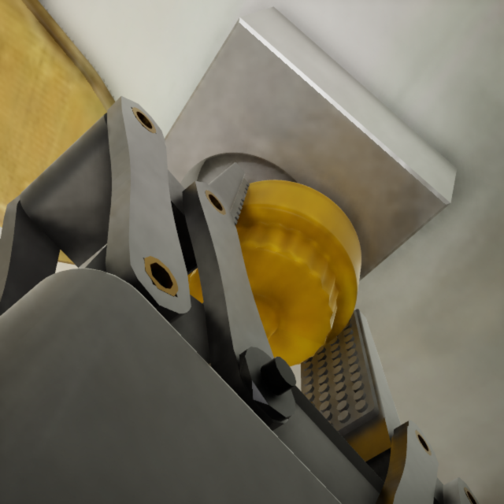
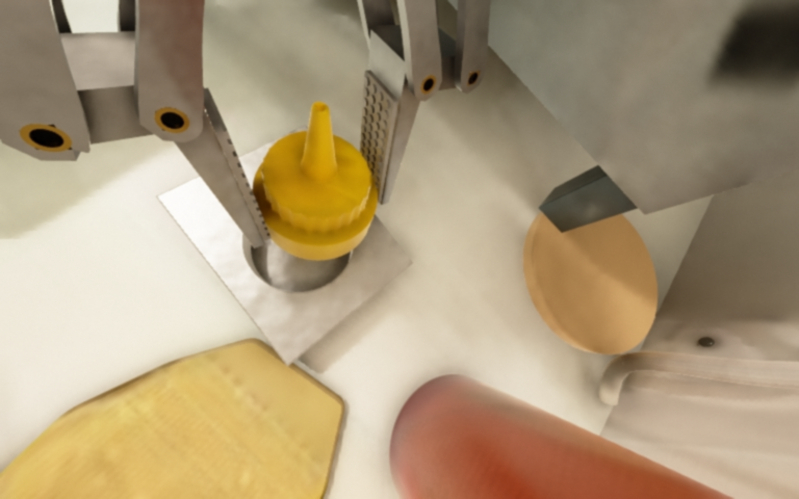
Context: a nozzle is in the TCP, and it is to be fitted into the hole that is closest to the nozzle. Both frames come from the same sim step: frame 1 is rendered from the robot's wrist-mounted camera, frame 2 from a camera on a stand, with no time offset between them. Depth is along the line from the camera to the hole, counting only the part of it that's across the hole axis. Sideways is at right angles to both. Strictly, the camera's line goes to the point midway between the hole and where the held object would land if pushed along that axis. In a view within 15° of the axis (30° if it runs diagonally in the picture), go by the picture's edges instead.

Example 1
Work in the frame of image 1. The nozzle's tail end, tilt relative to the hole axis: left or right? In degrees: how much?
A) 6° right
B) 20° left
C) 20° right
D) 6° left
A
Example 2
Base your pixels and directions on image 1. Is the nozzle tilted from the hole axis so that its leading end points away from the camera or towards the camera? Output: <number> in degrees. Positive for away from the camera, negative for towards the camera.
5
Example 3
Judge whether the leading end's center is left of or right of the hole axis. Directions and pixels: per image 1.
right
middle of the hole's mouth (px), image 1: (243, 227)
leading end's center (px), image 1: (279, 255)
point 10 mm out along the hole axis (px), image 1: (232, 240)
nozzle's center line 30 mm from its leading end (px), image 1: (260, 304)
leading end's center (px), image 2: (318, 211)
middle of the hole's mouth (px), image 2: (301, 239)
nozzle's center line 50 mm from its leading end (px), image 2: (320, 142)
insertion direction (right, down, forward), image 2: [-0.27, 0.21, 0.94]
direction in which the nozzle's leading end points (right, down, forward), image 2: [-0.28, 0.35, 0.89]
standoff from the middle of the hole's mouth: 6.4 mm
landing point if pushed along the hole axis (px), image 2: (318, 215)
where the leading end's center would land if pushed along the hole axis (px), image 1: (285, 246)
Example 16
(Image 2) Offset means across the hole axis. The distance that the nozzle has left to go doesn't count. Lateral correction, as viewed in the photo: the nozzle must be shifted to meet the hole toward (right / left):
Left
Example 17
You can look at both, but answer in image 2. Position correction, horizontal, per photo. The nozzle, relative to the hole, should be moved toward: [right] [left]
Left
